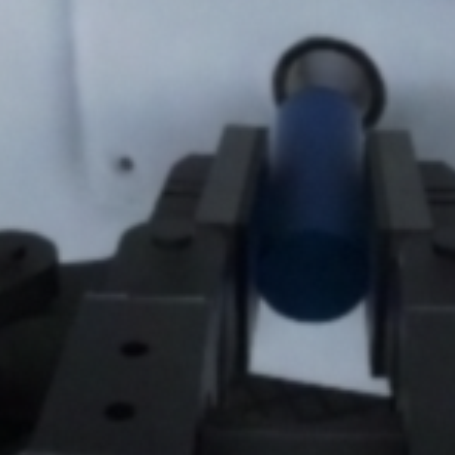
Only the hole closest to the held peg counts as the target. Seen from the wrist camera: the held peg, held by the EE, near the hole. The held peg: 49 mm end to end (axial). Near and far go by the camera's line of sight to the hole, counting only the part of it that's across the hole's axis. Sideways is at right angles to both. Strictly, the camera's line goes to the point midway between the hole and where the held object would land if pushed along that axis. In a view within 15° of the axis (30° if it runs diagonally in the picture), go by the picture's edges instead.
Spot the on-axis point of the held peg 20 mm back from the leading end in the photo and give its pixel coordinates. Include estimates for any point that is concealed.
(316,178)
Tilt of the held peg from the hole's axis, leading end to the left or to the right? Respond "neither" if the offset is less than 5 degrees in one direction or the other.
Left
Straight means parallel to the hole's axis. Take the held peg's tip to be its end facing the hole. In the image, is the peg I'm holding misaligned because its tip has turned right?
No
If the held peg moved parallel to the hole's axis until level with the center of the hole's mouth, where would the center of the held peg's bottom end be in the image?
(338,92)
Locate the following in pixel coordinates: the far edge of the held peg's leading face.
(298,158)
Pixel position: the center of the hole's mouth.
(327,91)
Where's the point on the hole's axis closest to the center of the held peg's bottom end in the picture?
(307,123)
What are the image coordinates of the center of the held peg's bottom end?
(318,125)
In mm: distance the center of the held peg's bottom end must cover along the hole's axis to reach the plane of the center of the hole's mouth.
15 mm
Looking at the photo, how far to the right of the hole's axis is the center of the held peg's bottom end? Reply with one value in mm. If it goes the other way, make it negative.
2
